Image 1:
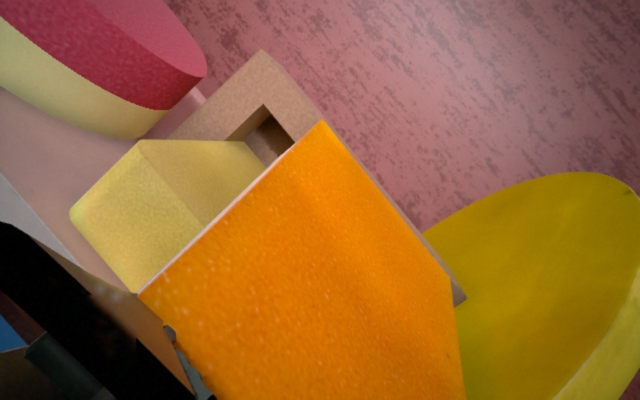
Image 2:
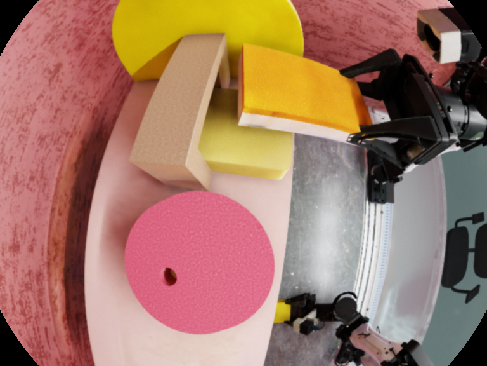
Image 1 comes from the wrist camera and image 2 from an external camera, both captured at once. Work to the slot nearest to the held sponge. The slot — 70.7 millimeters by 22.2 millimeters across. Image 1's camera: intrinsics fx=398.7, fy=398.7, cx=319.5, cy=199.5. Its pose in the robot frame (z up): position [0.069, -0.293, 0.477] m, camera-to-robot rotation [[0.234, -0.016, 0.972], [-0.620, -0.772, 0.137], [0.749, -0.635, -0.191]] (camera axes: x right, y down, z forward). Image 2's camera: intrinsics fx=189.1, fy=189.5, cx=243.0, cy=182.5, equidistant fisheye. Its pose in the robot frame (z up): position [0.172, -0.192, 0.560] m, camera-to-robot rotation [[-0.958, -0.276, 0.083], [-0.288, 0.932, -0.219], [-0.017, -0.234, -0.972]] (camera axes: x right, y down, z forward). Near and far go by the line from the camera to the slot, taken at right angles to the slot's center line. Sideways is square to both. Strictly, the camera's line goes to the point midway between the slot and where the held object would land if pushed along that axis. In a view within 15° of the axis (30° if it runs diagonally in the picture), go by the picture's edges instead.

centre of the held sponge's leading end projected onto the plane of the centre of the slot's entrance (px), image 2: (214, 77)
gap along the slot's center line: 19.6 mm
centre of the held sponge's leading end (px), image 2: (240, 78)
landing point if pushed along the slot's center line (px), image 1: (365, 208)
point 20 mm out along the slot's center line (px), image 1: (290, 198)
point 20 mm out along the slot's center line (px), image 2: (237, 114)
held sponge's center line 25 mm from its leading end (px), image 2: (273, 84)
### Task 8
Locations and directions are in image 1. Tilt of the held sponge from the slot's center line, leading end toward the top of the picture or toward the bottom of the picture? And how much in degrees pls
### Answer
up, 14°
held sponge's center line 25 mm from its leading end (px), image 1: (353, 255)
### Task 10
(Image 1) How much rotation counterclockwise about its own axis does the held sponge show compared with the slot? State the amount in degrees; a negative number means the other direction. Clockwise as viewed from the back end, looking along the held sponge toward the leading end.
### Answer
-2
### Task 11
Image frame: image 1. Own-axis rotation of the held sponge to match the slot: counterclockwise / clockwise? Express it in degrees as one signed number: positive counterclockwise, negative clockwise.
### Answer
2
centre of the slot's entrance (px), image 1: (300, 191)
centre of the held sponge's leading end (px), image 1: (364, 217)
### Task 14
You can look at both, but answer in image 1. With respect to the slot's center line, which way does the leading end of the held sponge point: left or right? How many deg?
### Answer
right, 6°
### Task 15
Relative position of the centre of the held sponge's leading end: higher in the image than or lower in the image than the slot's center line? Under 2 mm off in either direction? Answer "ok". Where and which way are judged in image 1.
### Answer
lower
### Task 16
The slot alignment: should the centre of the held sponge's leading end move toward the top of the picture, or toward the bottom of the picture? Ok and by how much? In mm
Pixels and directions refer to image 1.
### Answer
up, 6.2 mm
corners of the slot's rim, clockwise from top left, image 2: (218, 70), (221, 88), (204, 161), (197, 148)
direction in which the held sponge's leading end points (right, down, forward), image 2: [-0.97, -0.05, -0.22]
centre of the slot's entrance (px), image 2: (211, 112)
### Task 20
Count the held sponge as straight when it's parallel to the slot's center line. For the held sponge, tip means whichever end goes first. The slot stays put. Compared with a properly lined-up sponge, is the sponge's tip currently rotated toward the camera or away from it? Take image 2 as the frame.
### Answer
The tip is rotated 15° toward the camera.
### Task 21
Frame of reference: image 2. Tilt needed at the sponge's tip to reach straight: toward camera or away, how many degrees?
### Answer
Away, 15°
